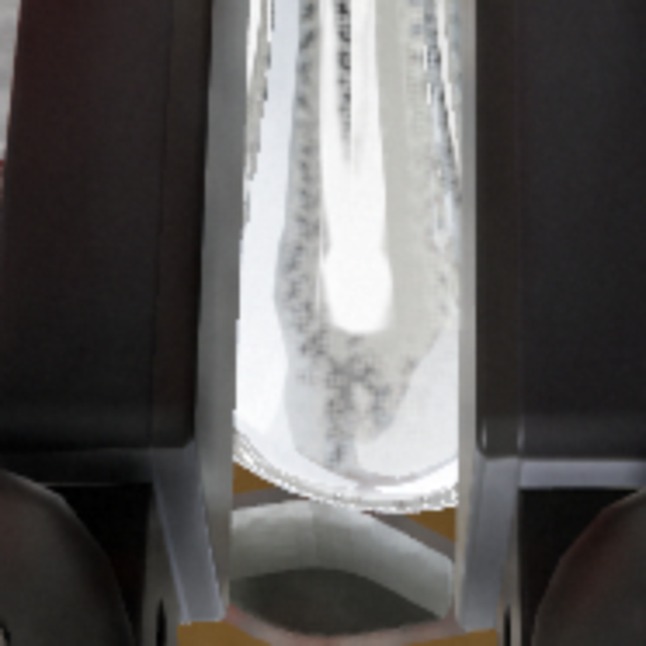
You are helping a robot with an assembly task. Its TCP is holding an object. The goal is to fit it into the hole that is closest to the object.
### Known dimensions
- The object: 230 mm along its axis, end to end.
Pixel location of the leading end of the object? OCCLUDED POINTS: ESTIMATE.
(357, 483)
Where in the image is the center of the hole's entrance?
(316, 568)
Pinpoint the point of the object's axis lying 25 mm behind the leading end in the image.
(353, 321)
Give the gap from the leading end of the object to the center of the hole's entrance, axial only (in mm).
29
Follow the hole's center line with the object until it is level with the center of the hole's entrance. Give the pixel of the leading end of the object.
(372, 631)
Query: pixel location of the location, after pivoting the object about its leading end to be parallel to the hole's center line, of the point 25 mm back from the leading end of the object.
(341, 324)
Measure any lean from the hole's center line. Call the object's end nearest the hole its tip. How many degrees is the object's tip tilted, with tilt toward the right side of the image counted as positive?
-2°
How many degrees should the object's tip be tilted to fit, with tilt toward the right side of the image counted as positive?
2°
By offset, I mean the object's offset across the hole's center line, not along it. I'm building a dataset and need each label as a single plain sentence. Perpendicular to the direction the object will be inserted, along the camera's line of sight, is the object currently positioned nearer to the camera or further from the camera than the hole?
It is positioned nearer to the camera.
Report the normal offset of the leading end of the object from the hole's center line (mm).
6
